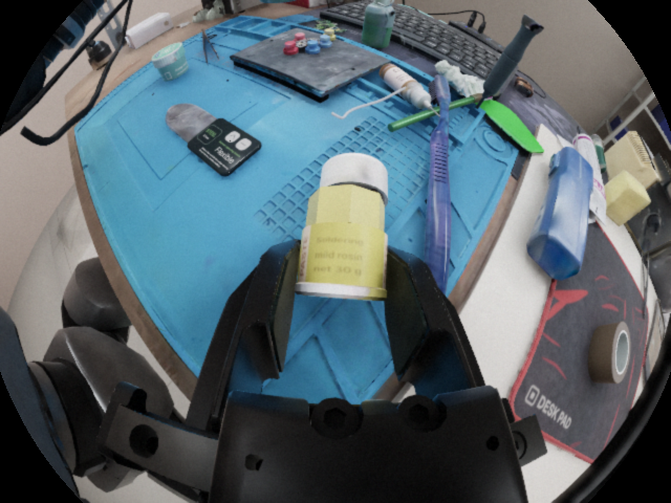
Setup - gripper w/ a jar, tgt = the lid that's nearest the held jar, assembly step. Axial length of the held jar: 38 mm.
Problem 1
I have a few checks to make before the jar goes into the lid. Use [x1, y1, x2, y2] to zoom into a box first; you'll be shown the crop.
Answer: [170, 70, 490, 390]
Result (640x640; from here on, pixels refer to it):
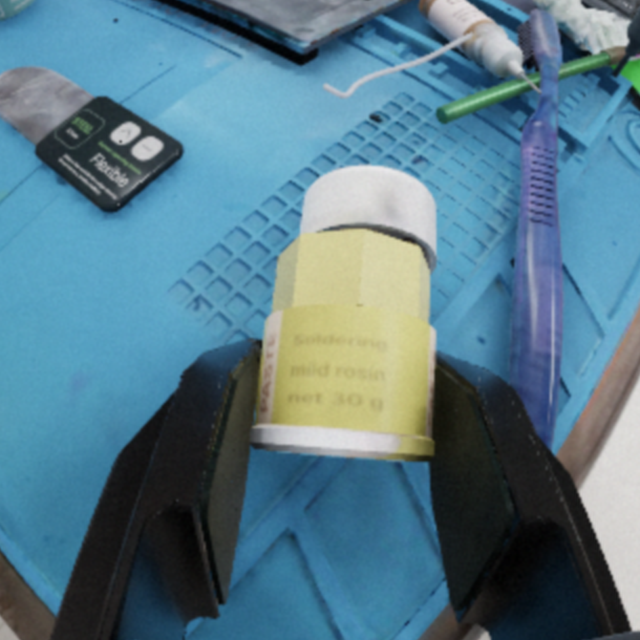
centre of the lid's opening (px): (366, 261)
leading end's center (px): (354, 262)
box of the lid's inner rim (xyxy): [302, 226, 431, 290]
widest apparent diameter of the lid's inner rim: 129 px
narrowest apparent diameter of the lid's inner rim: 63 px
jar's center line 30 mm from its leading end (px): (344, 413)
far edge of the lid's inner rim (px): (364, 289)
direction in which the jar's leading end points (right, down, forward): [0.08, -0.98, 0.19]
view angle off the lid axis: 61°
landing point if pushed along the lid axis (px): (358, 215)
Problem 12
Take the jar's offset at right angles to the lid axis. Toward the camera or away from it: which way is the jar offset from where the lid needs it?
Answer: Toward
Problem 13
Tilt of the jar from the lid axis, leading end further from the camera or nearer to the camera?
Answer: nearer
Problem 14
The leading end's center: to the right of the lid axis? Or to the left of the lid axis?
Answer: left
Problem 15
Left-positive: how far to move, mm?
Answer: -2.6 mm
